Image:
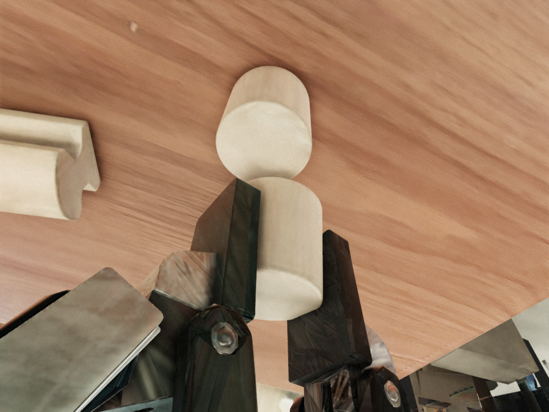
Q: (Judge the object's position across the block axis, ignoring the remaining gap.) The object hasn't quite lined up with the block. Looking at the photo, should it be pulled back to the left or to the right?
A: It should be pulled back to the left.
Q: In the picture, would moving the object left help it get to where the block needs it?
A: Yes
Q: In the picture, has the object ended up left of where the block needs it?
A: No
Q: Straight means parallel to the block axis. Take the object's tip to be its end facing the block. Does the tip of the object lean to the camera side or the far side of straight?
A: It leans to the camera side, by 8°.
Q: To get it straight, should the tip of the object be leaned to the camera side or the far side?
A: Lean it 8° to the far side.
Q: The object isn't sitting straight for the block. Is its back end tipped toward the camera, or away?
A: Away
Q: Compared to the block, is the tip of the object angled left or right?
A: Right.
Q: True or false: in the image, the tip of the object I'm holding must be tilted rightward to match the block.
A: False
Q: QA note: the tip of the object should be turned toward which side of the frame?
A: Left
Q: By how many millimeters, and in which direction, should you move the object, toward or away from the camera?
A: 16 mm toward the camera
